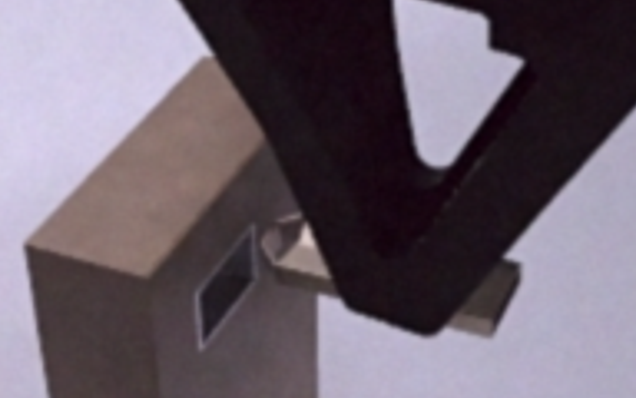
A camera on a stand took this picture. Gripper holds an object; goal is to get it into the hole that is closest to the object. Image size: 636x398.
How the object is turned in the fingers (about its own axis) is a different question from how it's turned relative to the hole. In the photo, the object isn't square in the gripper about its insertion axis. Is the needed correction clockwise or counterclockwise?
Clockwise

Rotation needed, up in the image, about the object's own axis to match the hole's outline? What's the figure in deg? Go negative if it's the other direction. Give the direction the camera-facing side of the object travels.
11

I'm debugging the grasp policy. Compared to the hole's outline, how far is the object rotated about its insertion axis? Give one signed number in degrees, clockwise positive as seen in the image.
-11°

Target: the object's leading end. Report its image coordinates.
[268, 241]

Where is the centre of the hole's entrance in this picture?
[227, 286]

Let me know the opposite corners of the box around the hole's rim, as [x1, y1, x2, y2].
[198, 227, 254, 346]

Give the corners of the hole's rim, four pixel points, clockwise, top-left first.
[251, 227], [254, 280], [202, 346], [198, 293]

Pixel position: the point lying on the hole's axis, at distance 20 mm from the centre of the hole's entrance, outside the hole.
[349, 319]

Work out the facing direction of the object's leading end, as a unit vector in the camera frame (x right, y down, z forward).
[-0.83, -0.27, 0.49]

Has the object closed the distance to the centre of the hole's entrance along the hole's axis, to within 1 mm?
no

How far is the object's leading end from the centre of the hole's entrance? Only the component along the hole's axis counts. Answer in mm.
3.0 mm

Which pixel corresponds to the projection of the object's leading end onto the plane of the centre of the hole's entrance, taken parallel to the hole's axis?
[250, 237]

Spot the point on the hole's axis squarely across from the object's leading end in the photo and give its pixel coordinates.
[244, 291]
